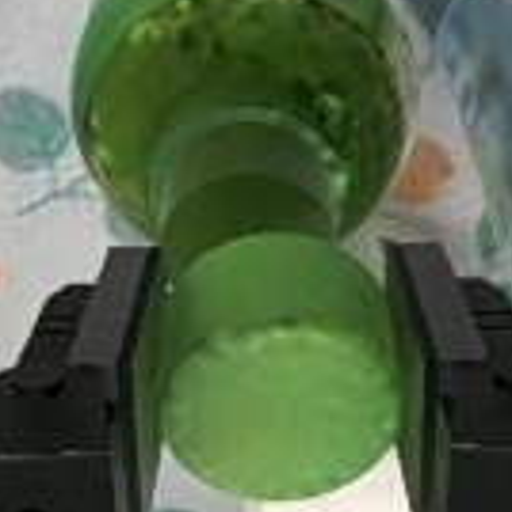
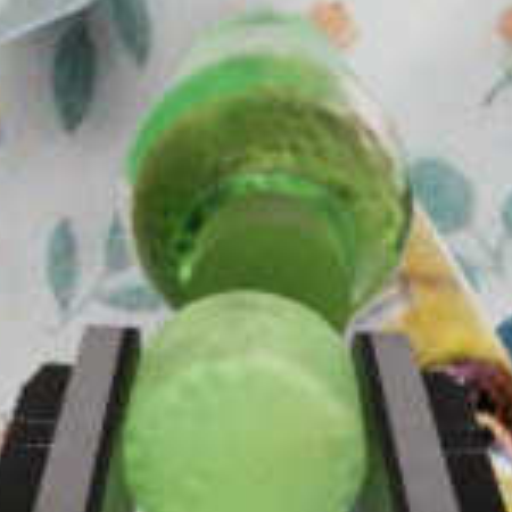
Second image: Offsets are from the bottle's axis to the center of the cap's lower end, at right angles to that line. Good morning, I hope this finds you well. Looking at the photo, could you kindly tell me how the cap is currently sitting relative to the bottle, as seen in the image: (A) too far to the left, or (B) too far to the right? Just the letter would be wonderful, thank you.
A
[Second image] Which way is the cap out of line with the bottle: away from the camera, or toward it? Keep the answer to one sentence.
It is out of line away from the camera.
